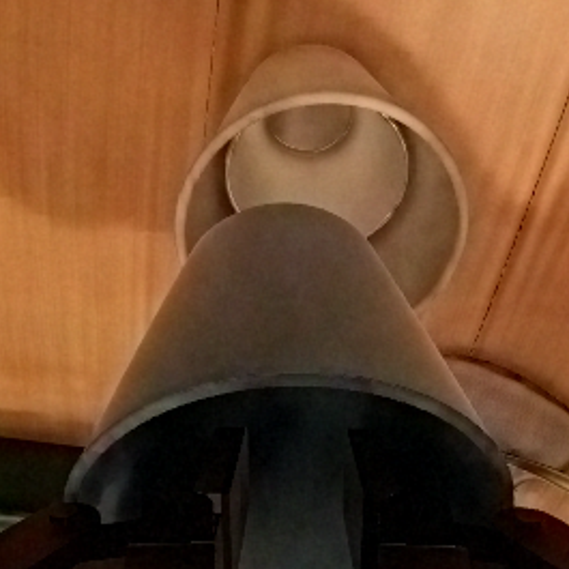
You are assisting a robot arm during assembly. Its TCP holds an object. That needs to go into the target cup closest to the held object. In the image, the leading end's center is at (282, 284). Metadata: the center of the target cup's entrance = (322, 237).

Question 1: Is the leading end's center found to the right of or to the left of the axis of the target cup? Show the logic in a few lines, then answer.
Leading end at (282, 284), target cup at (322, 237)
Gap along the axis ≈ 34.4 mm
Pushed straight in, it lands at (281, 219)
Its miss has a component of 40.2 px left
Scale that way ≈ 3.3 px/mm
Offset = 40.2 / 3.3 = 12.2 mm
Answer: Left
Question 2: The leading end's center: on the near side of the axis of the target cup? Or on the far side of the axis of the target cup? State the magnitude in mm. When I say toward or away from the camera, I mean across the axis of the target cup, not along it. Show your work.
Leading end at (282, 284), target cup at (322, 237)
Gap along the axis ≈ 34.4 mm
Pushed straight in, it lands at (281, 219)
Its miss has a component of 20.5 px to the near side
Scale that way ≈ 2.81 px/mm
Offset = 20.5 / 2.81 = 7.3 mm
Answer: Near side, 7.3 mm
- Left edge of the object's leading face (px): (186, 291)
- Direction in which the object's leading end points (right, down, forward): [-0.07, -0.70, 0.71]
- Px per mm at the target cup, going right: 3.3
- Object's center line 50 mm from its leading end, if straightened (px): (285, 422)
